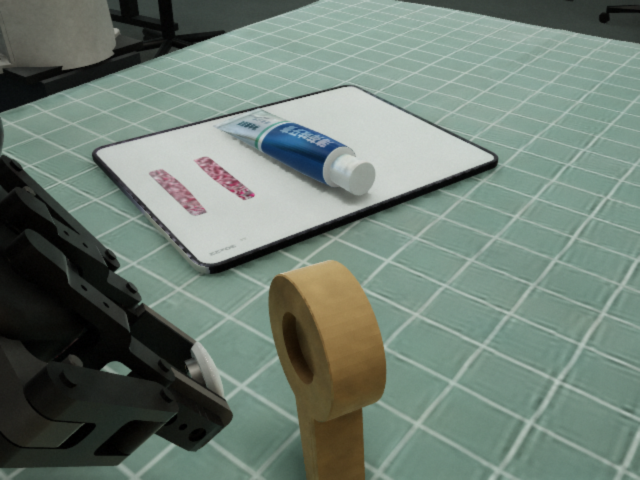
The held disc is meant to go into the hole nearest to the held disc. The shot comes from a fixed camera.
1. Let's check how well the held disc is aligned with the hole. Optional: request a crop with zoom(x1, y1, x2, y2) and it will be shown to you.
zoom(190, 250, 380, 440)
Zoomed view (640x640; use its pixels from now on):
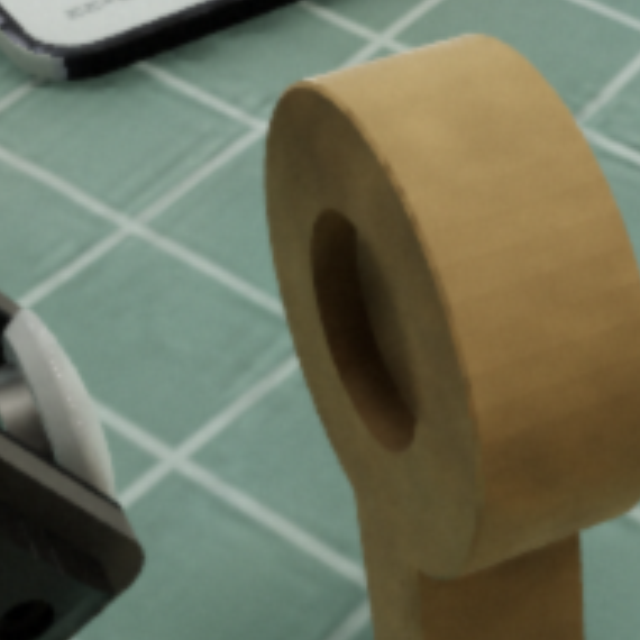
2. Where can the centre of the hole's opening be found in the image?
x=361, y=330
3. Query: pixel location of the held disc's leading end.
x=95, y=416
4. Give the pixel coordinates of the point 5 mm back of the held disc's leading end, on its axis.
x=55, y=432
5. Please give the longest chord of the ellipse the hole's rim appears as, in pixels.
255 px
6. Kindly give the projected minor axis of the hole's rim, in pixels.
77 px
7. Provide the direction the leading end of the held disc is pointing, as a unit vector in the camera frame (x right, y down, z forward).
[0.89, -0.32, 0.31]
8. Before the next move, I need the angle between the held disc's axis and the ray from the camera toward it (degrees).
84 degrees
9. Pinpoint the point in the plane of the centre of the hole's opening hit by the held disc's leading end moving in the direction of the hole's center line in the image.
x=370, y=326
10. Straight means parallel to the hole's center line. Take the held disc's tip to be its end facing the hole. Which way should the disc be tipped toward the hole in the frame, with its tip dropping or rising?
dropping
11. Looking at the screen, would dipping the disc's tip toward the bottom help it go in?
Yes
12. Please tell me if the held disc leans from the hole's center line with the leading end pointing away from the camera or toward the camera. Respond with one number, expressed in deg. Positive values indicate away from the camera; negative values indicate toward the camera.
-5
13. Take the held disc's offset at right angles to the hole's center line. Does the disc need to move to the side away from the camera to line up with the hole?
Yes
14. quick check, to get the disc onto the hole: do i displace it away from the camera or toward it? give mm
away from the camera, 4.0 mm
